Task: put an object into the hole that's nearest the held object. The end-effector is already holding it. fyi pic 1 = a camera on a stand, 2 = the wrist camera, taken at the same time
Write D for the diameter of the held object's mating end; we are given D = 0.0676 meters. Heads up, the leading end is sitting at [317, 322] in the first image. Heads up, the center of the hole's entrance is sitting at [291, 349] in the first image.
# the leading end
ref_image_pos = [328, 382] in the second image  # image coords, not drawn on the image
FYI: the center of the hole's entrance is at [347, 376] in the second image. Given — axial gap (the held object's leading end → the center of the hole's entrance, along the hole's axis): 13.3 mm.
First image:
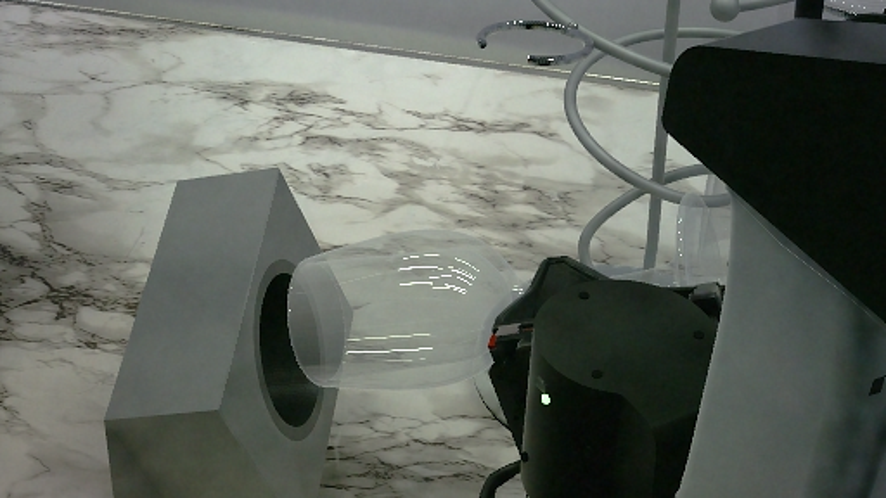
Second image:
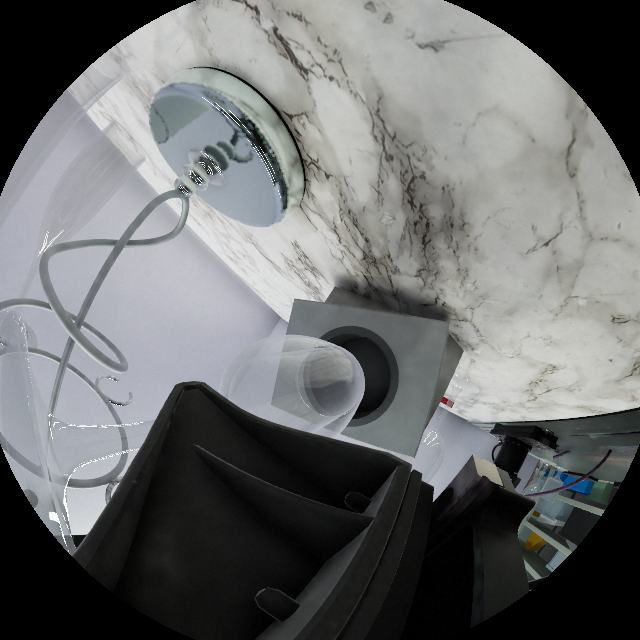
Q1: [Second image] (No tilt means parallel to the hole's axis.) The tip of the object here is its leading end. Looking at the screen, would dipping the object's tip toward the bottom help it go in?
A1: Yes
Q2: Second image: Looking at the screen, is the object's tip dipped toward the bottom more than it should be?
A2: No
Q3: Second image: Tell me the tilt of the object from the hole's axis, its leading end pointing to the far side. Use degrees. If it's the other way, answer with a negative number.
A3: 1
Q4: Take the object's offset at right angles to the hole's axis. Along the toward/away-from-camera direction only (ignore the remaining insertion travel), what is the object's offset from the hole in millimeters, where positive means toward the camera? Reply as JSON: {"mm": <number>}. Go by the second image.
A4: {"mm": -11.2}
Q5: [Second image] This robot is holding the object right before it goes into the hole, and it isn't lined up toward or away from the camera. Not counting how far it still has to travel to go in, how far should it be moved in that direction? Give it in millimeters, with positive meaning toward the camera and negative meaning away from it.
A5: +11.2 mm
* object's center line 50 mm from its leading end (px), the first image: [418, 309]
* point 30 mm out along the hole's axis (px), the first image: [352, 343]
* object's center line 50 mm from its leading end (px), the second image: [292, 394]
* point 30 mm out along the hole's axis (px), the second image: [331, 379]
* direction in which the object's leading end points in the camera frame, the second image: [0.44, 0.09, 0.89]
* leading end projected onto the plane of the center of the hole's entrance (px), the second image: [335, 381]
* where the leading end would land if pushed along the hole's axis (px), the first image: [289, 324]
